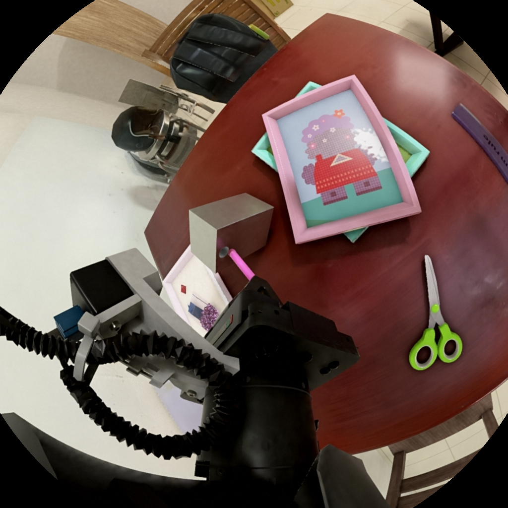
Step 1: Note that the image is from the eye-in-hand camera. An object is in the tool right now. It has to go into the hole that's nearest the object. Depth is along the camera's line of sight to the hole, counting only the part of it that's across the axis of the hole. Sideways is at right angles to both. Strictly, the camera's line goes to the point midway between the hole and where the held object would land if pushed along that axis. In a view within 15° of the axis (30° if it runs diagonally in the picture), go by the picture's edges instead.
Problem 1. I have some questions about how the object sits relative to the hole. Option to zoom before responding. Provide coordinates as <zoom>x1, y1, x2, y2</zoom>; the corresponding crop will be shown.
<zoom>190, 190, 290, 290</zoom>
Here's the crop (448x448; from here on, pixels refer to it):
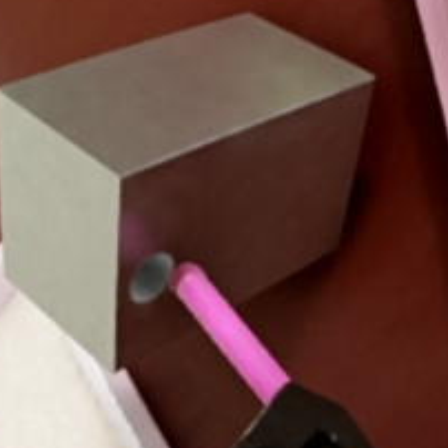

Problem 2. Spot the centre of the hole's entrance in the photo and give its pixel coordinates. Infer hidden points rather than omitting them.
(152, 278)

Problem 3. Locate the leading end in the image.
(181, 273)

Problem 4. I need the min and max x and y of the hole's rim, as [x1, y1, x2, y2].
[130, 253, 173, 302]

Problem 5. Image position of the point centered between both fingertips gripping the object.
(296, 418)

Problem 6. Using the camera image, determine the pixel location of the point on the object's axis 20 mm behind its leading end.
(231, 334)

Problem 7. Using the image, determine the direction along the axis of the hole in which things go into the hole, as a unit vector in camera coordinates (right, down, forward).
[-0.72, -0.51, 0.47]

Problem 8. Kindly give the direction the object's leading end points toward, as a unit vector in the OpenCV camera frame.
[-0.59, -0.67, 0.46]

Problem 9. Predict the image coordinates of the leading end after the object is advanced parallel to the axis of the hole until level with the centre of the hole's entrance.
(162, 258)

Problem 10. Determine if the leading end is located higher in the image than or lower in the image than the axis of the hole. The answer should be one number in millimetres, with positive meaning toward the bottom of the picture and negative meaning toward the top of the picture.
-5

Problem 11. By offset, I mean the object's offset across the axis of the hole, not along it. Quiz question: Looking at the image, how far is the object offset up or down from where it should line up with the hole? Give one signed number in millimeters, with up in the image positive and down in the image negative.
+5 mm

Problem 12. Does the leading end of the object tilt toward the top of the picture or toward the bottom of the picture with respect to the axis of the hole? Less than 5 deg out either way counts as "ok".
up

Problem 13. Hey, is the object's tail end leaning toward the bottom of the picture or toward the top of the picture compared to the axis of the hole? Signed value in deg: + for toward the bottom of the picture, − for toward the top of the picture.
12.0
